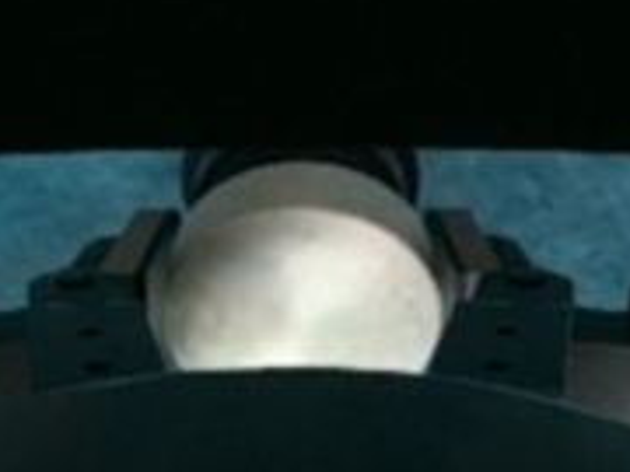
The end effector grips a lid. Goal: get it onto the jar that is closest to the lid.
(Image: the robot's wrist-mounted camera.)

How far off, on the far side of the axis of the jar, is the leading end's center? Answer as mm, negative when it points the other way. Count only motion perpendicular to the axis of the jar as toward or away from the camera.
2.0
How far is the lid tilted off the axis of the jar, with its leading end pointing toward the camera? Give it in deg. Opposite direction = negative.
1
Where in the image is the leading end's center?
[302, 272]
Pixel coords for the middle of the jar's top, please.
[298, 229]
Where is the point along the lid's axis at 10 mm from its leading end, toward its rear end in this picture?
[302, 314]
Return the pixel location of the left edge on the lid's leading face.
[169, 270]
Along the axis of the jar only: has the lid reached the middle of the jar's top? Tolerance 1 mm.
no
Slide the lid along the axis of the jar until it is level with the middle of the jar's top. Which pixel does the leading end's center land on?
[302, 240]
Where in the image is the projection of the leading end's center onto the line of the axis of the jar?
[298, 262]
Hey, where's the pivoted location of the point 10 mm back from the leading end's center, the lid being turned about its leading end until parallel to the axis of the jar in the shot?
[301, 313]
